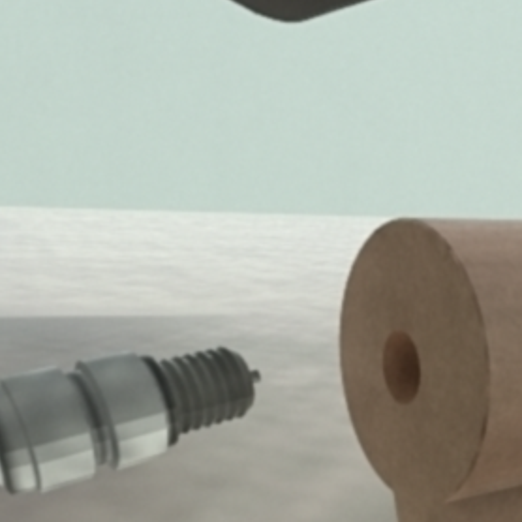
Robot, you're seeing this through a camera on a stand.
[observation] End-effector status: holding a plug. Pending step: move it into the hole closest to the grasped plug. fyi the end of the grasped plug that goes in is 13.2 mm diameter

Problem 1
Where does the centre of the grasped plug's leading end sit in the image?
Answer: (260, 375)

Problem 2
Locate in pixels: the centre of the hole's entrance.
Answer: (400, 367)

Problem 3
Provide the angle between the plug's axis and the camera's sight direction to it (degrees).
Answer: 65°

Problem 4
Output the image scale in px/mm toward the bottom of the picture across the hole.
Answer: 4.9

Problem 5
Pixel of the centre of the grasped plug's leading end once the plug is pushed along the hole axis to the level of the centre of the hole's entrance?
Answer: (398, 360)

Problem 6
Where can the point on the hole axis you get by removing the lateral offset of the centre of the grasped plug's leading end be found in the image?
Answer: (262, 382)

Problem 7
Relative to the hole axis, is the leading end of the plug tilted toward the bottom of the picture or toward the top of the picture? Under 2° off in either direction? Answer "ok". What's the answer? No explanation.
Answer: up

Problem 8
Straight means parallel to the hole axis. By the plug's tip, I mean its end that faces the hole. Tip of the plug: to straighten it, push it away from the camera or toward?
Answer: Toward

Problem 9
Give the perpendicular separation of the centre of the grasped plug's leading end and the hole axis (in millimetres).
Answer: 1.6 mm
